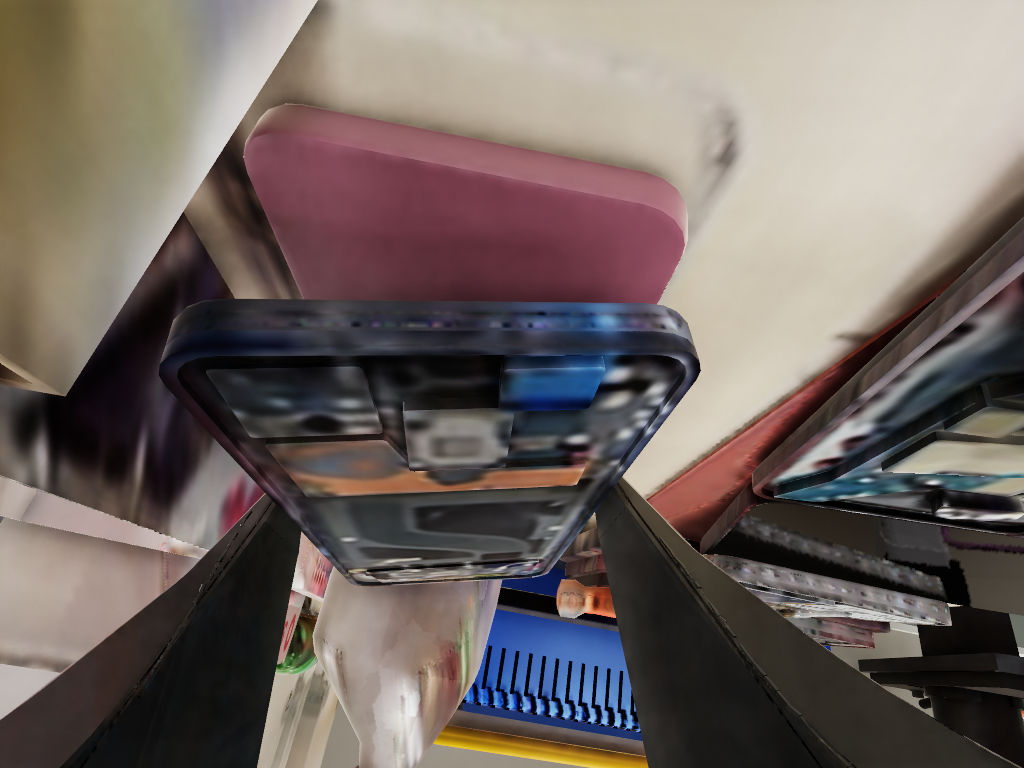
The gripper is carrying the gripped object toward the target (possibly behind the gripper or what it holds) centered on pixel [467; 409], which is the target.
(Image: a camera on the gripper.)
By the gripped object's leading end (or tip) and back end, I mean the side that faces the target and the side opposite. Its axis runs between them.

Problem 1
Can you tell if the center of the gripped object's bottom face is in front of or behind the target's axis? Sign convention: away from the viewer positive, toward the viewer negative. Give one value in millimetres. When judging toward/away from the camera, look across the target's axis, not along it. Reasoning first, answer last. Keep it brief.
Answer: Leading end at (450, 495), target at (467, 409)
Gap along the axis ≈ 22.9 mm
Pushed straight on, it lands at (467, 416)
Its miss has a component of 7.5 px away from the viewer
Scale that way ≈ 1.44 px/mm
Offset = 7.5 / 1.44 = 5.2 mm
=> 5.2
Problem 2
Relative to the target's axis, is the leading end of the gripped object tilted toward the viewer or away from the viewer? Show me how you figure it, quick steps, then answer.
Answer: Leading end at (450, 495)
10 mm back along its center line: (451, 533)
If it were straight, that would be at (441, 533)
The difference has a component of 0.6 px toward the viewer
At about 0.77 px/mm, that's 0.6 / 0.77 = 0.8 mm
Its back end leans asin(0.8 / 10) = 5° that way, so its leading end points away from the viewer
=> away
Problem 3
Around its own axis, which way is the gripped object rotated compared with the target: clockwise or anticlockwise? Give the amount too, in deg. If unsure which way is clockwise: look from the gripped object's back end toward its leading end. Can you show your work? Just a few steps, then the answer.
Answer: Across its leading end, its midline runs from (305, 501) to (586, 488)
Matched to the target, that would run from (305, 501) to (586, 488)
So it's rolled about 0°
=> 0°
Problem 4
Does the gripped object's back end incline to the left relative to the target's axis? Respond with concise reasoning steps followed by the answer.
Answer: Leading end at (450, 495)
10 mm back along its center line: (451, 533)
If it were straight, that would be at (441, 533)
The difference has a component of 9.1 px to the right
At about 3.93 px/mm, that's 9.1 / 3.93 = 2.3 mm
Its back end leans asin(2.3 / 10) = 13° that way, so its leading end points to the left
=> no
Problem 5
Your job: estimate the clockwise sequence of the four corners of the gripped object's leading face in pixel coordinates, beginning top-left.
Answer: (148, 295), (709, 295), (543, 556), (355, 567)
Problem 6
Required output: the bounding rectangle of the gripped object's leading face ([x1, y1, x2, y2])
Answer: [148, 295, 709, 567]
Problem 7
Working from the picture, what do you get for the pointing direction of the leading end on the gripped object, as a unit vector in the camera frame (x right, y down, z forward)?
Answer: [-0.08, -0.86, 0.50]
